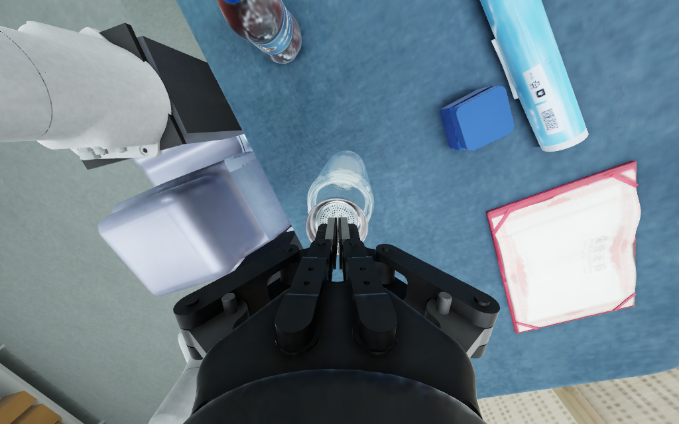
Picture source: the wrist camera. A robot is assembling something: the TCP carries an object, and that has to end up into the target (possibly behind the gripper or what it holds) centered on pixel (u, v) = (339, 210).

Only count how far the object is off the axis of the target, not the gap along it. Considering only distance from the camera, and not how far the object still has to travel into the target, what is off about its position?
It is too far from the camera
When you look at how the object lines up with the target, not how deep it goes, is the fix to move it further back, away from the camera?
No
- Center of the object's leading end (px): x=337, y=221
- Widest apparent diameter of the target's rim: 57 px
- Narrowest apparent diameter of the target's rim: 53 px
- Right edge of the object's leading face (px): x=361, y=224
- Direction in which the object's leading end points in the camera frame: [0.00, -0.35, 0.94]
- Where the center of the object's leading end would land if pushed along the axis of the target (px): x=337, y=216
